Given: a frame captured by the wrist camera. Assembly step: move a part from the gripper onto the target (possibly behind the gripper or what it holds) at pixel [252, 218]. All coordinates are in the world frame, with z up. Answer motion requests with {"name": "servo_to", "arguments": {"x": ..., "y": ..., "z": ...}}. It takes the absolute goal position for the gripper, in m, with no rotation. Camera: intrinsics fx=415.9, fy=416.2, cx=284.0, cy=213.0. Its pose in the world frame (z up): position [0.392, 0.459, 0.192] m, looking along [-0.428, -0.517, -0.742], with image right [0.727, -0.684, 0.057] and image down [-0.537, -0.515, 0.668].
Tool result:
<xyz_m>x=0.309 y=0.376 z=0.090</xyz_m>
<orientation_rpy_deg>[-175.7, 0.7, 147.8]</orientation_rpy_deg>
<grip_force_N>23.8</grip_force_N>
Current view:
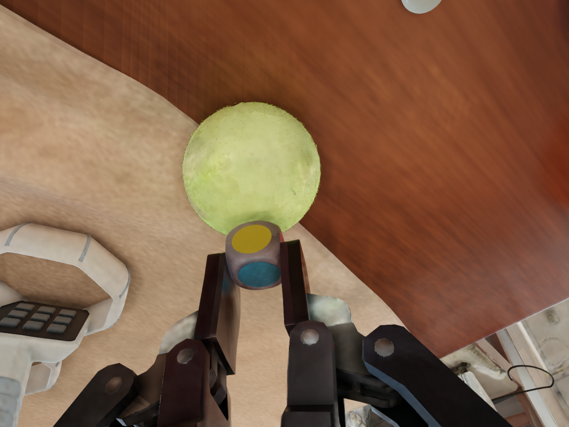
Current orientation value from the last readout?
[-175.7, 0.7, 147.8]
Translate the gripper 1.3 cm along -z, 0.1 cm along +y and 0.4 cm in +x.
{"name": "servo_to", "arguments": {"x": 0.313, "y": 0.377, "z": 0.077}}
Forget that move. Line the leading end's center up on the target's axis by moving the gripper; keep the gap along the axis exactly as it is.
{"name": "servo_to", "arguments": {"x": 0.306, "y": 0.376, "z": 0.090}}
